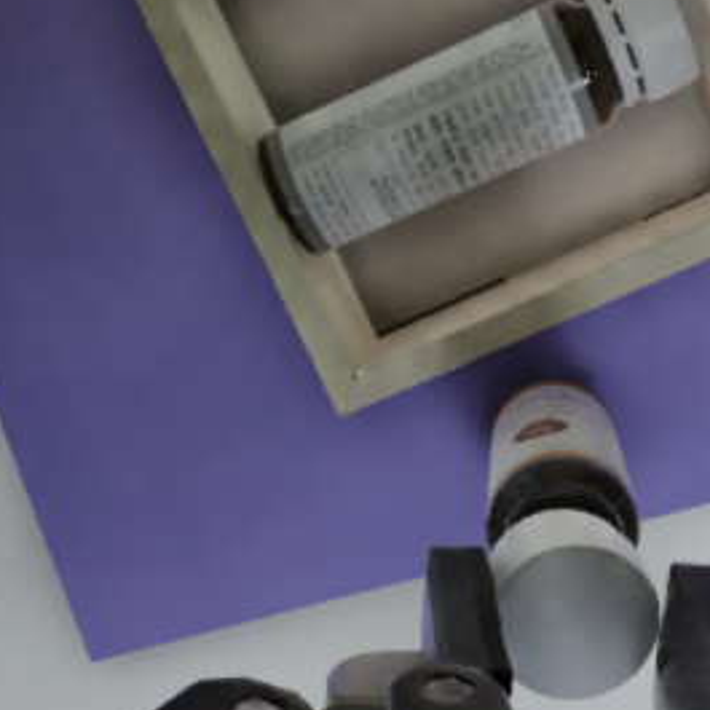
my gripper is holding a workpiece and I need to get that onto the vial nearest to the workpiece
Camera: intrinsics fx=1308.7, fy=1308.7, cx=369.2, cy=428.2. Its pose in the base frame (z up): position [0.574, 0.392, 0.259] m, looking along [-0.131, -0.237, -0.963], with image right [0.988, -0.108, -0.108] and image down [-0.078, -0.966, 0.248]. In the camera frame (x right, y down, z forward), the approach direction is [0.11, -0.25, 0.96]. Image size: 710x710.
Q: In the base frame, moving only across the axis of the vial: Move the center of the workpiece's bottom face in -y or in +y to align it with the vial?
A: -y
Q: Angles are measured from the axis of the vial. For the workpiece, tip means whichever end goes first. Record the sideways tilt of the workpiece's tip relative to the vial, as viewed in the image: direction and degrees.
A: Left, 6°
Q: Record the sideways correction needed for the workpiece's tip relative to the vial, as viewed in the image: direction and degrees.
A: Right, 6°
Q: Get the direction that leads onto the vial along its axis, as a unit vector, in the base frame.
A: [0.00, 0.00, -1.00]
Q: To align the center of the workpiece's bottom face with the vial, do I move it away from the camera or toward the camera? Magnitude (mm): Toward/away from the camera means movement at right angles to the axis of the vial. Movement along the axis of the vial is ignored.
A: Away, 3.8 mm
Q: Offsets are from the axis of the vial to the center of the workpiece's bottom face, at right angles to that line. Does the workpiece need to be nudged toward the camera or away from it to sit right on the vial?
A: Away from it
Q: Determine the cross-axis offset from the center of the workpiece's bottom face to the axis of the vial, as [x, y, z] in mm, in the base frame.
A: [1.1, -3.8, 0.0]
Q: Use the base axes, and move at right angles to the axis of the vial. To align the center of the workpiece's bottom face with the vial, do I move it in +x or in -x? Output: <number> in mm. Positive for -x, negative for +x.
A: -1.1
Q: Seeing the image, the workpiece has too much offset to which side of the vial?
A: The left
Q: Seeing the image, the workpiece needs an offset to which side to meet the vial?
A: The right
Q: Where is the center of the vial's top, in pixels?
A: (564, 552)
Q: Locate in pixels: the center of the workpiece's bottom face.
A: (560, 581)
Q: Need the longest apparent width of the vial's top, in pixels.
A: 123 px
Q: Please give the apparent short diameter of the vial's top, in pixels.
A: 113 px
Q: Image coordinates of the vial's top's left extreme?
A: (503, 557)
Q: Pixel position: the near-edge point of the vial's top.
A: (559, 494)
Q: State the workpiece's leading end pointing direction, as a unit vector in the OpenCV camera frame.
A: [0.01, -0.28, 0.96]
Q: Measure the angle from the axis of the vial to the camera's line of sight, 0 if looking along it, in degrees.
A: 20 deg
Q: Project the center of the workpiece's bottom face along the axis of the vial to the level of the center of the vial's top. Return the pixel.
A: (555, 529)
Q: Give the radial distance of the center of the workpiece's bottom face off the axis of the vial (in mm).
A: 3.9 mm
